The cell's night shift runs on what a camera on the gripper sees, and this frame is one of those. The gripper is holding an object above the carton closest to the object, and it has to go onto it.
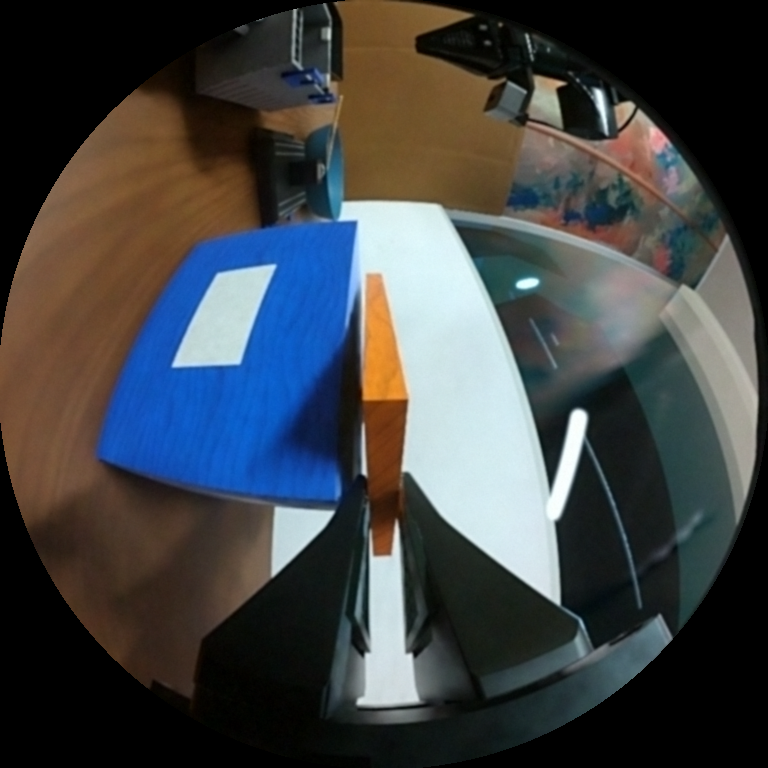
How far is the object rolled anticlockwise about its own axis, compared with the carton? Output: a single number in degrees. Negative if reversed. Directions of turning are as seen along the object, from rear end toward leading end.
-25
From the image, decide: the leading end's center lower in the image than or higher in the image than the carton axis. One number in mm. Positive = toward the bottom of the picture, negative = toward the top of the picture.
12.7
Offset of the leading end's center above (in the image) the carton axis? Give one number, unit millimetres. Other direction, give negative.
-12.7
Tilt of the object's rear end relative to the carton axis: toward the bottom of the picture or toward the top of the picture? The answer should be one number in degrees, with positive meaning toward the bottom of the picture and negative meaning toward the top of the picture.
-1
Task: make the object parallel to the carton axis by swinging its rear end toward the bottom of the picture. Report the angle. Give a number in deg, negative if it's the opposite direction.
1
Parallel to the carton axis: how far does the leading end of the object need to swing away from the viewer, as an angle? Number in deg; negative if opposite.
1
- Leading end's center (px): (367, 402)
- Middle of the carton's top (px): (357, 380)
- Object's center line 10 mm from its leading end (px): (386, 402)
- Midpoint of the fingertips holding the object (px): (380, 488)
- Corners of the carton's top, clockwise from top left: (358, 219), (364, 345), (362, 512), (335, 502)
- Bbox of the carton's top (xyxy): [335, 219, 364, 512]
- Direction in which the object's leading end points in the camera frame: [-1.00, 0.02, -0.05]
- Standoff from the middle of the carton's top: 6.6 mm
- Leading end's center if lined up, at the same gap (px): (368, 380)
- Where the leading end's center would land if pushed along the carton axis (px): (354, 402)
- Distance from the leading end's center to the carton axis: 25.6 mm
